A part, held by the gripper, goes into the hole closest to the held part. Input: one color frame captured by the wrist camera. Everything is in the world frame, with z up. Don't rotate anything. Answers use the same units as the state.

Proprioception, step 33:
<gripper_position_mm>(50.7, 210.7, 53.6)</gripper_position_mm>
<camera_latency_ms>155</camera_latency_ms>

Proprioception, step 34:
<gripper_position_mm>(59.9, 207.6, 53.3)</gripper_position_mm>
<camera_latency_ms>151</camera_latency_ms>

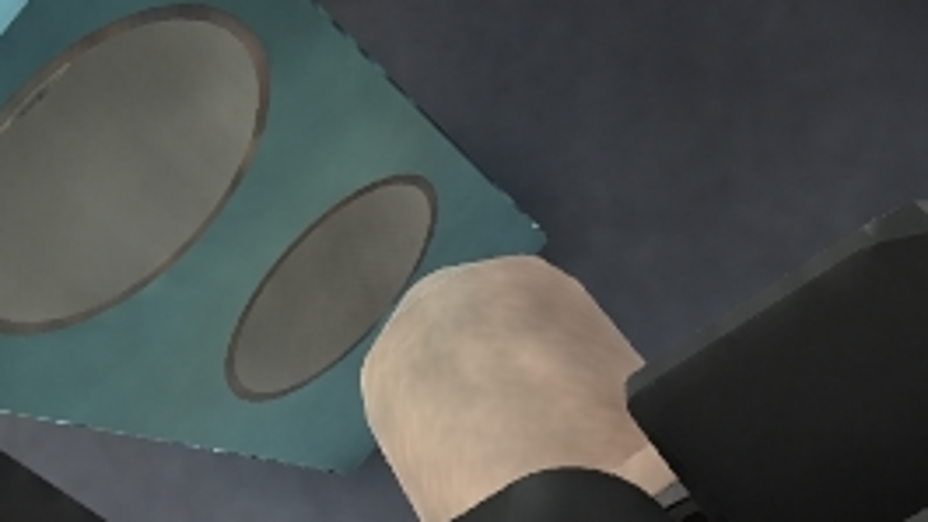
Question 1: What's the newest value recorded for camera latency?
151 ms

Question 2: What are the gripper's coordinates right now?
(59.9, 207.6, 53.3)

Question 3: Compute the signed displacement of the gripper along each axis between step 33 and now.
(9.2, -3.1, -0.3)
